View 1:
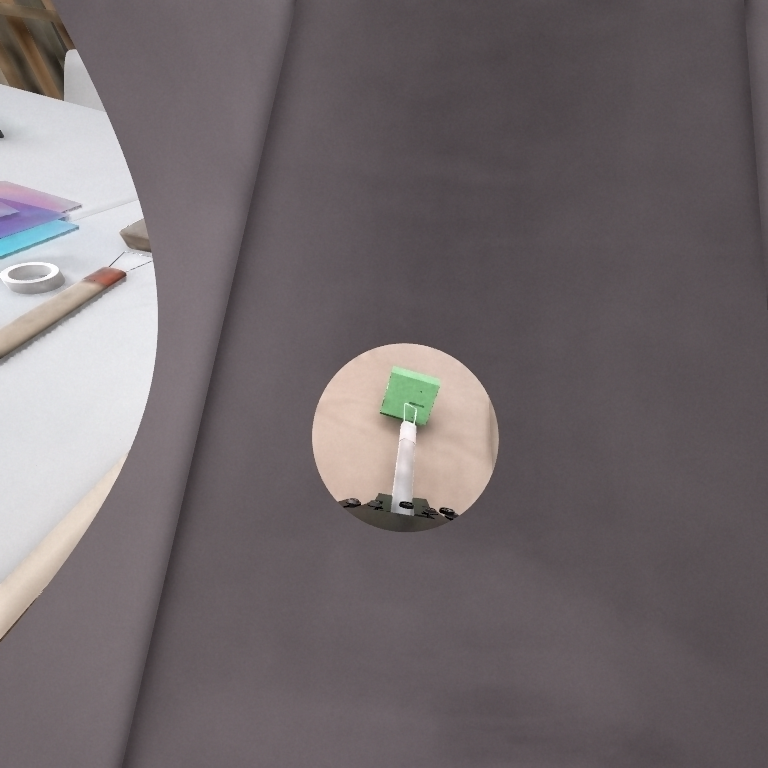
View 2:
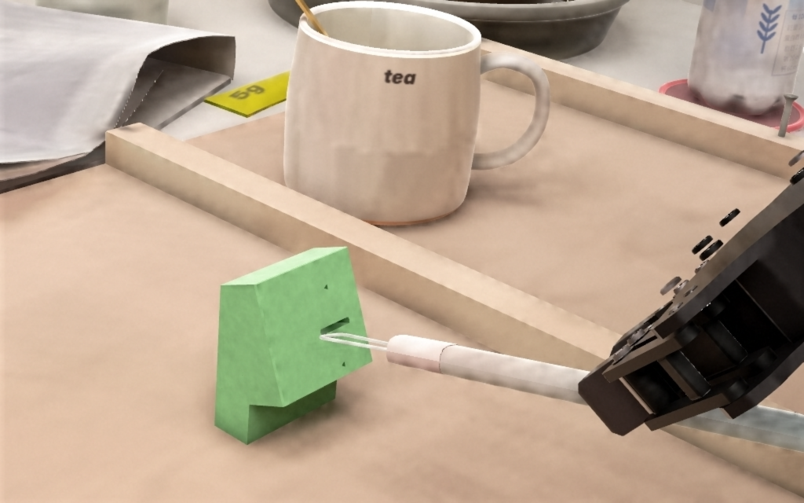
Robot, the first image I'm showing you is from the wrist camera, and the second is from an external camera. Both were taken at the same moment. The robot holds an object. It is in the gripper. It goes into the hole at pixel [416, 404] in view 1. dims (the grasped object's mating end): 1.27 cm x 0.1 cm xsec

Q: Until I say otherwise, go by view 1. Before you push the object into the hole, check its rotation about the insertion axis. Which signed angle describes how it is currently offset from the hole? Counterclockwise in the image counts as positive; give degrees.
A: -14°
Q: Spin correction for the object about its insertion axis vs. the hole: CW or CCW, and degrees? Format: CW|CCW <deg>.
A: CCW 14
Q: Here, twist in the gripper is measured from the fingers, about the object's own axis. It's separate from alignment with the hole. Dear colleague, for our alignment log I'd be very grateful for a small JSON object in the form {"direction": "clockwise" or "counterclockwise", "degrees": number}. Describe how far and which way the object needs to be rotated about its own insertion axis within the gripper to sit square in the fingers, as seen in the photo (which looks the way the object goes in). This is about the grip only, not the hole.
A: {"direction": "counterclockwise", "degrees": 25}
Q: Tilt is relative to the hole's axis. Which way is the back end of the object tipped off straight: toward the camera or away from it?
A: The back end is tipped away from the camera.
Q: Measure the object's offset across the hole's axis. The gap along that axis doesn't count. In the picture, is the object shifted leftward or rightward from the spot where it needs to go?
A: It's shifted leftward.
